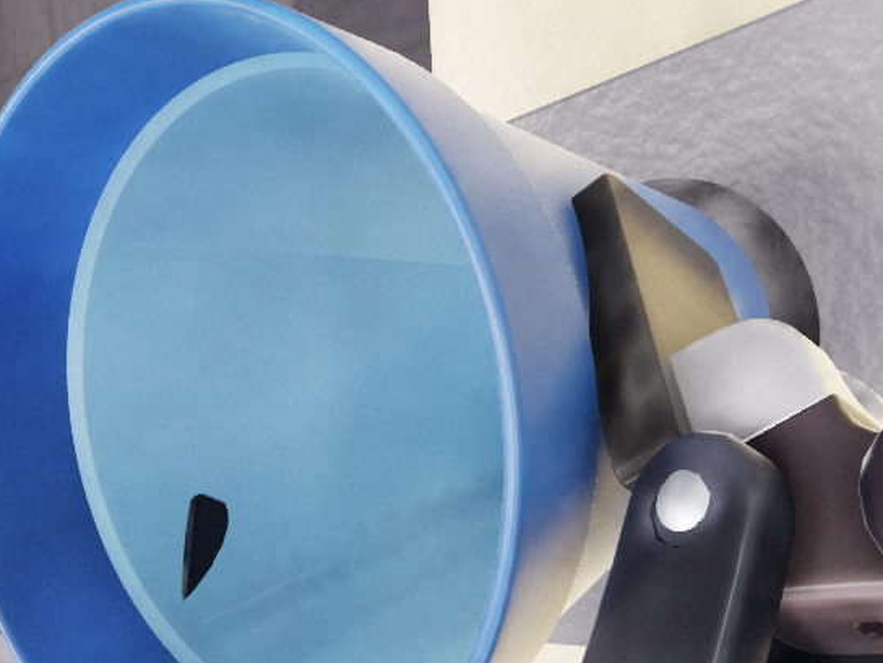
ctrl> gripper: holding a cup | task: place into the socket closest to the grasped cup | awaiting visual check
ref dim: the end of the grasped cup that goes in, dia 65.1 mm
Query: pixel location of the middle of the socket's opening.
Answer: [667, 331]
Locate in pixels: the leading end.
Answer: [626, 340]
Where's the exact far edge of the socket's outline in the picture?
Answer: [546, 352]
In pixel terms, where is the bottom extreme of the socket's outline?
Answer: [693, 481]
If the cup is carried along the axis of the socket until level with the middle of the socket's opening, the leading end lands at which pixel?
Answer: [670, 332]
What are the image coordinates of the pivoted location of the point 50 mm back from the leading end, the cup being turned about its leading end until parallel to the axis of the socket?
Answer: [466, 367]
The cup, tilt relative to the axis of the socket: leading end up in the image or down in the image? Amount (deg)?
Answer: 0°
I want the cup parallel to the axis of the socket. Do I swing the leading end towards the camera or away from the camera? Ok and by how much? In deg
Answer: Towards, 8°
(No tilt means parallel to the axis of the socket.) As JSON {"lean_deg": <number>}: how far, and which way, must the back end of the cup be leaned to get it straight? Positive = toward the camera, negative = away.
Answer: {"lean_deg": -8}
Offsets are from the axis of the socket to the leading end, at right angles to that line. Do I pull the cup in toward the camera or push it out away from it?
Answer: Push it out away from the camera, 1 mm.
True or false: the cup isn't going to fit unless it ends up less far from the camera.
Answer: False
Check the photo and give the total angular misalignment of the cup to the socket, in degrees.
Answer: 8°
